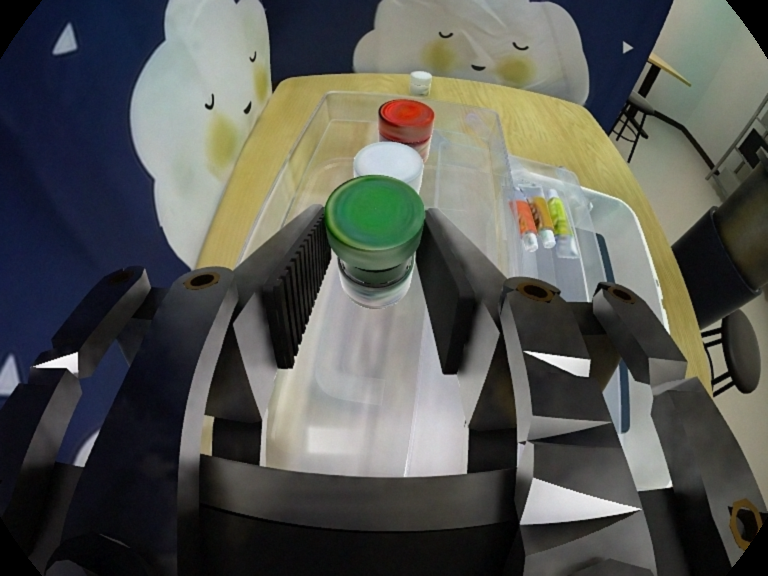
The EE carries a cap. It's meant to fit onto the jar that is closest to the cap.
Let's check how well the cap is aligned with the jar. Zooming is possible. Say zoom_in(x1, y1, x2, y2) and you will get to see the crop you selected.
zoom_in(320, 150, 480, 310)
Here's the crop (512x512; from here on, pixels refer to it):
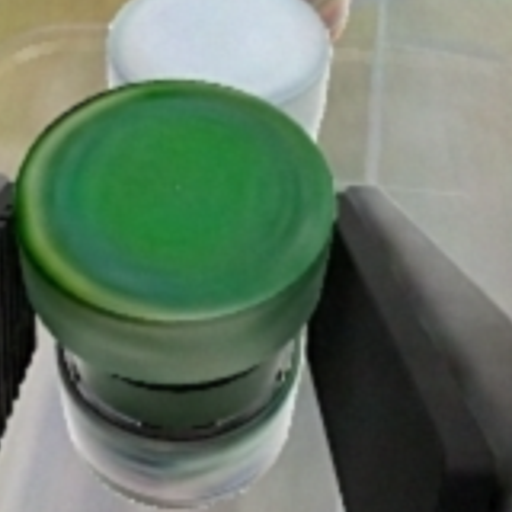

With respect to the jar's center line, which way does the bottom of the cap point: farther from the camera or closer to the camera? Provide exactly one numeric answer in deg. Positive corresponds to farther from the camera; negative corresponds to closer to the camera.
0

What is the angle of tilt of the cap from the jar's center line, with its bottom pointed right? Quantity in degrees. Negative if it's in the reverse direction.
-1

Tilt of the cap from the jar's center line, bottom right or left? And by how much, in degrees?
Left, 1°

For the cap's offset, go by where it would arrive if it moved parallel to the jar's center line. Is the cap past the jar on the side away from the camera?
No

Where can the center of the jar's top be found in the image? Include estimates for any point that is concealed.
[178, 292]

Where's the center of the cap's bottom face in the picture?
[174, 254]

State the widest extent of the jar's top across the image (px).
229 px

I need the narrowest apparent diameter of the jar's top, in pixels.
184 px

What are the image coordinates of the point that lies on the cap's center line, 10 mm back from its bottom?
[174, 196]

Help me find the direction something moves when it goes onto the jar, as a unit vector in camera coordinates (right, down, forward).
[-0.02, 0.45, 0.89]

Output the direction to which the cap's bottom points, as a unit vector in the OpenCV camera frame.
[-0.03, 0.44, 0.90]

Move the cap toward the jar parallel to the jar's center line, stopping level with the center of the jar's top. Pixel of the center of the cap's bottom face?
[174, 310]

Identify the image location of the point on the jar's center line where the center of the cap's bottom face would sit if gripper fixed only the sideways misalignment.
[178, 236]
